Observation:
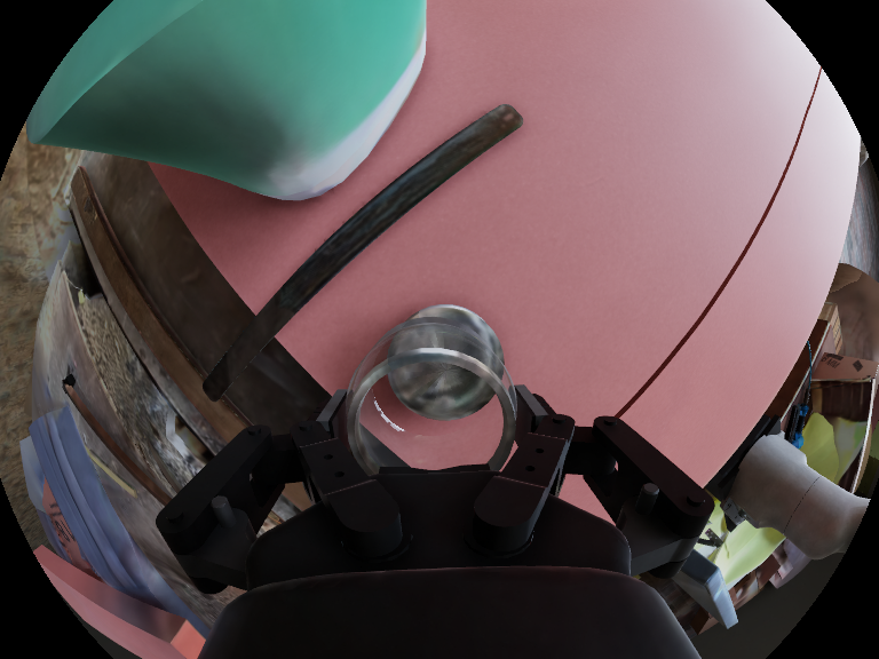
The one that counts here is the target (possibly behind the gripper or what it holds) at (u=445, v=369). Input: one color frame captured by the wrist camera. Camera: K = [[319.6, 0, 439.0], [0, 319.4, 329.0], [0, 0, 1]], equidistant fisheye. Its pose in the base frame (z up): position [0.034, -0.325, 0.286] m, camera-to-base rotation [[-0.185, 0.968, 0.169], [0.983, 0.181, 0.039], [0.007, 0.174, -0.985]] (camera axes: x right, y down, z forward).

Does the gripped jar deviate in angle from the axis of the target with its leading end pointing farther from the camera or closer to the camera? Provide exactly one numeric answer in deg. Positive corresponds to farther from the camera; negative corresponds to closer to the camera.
+1

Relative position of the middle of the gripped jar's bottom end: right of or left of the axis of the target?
left

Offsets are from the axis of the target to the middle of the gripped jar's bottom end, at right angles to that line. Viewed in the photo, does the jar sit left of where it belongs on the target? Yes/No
Yes

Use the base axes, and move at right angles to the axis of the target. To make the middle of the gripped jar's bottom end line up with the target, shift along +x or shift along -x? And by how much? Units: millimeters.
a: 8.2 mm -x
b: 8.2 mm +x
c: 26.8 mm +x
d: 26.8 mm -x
a

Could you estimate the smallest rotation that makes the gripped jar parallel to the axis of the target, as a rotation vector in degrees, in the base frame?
[1, 1, 0]

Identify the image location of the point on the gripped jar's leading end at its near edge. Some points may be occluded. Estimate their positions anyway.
x=430, y=320

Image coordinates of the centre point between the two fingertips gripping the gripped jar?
x=431, y=405

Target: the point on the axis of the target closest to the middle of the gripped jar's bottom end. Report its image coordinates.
x=445, y=371

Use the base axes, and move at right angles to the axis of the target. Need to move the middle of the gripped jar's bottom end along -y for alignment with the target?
no

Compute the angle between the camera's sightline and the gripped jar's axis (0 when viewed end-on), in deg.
19°

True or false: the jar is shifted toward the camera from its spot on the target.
False

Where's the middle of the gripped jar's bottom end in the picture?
x=431, y=383

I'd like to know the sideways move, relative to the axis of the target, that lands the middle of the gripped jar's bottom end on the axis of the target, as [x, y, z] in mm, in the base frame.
[-8.2, 6.5, 0.0]

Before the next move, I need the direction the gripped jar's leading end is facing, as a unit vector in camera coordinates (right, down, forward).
[-0.02, -0.16, 0.99]

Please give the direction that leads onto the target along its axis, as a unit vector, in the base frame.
[0.00, 0.00, -1.00]

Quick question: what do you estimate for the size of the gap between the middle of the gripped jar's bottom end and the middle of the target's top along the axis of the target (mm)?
3.6 mm

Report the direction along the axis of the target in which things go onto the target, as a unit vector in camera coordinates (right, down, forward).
[-0.01, -0.17, 0.98]

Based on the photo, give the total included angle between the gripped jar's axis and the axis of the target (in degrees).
1°
